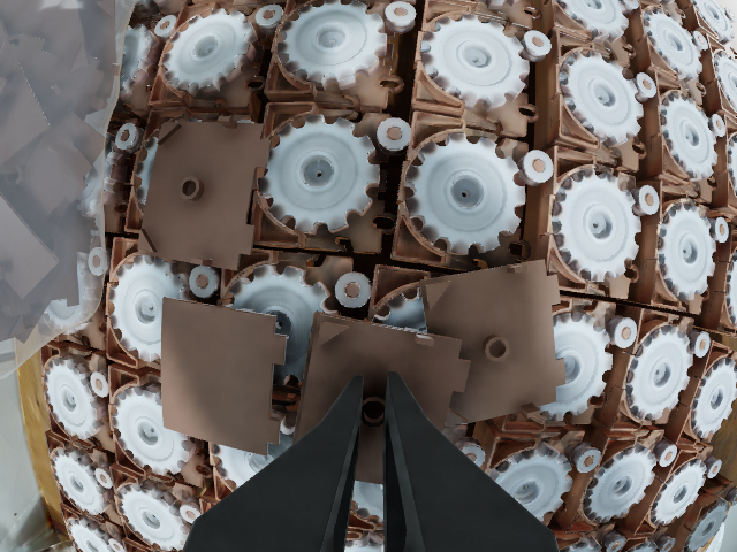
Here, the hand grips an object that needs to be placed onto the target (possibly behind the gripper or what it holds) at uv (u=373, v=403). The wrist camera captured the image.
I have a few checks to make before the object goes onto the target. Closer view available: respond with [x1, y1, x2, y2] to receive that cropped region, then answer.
[250, 192, 610, 552]
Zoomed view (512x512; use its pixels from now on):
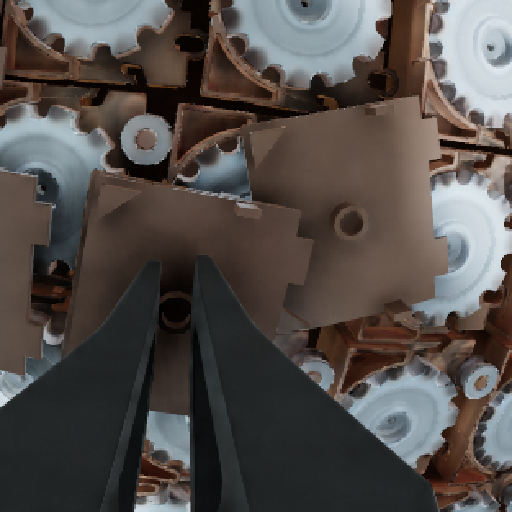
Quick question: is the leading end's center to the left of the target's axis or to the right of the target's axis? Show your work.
Leading end at [186, 309], target at [175, 300]
Gap along the axis ≈ 5.5 mm
Pushed straight on, it lands at [186, 301]
Its miss has a component of 11.6 px to the right
Scale that way ≈ 4.02 px/mm
Offset = 11.6 / 4.02 = 2.9 mm
Answer: right
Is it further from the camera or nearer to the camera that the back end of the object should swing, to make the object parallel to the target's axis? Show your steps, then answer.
If it were straight, the object would be seen about 23° from end-on
It's seen about 19° from end-on
Its back end leans 23 - 19 = 4° nearer to the camera, so its leading end points further from the camera
Answer: further
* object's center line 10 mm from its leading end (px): [187, 323]
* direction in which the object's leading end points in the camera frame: [0.02, 0.04, 1.00]
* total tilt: 4°
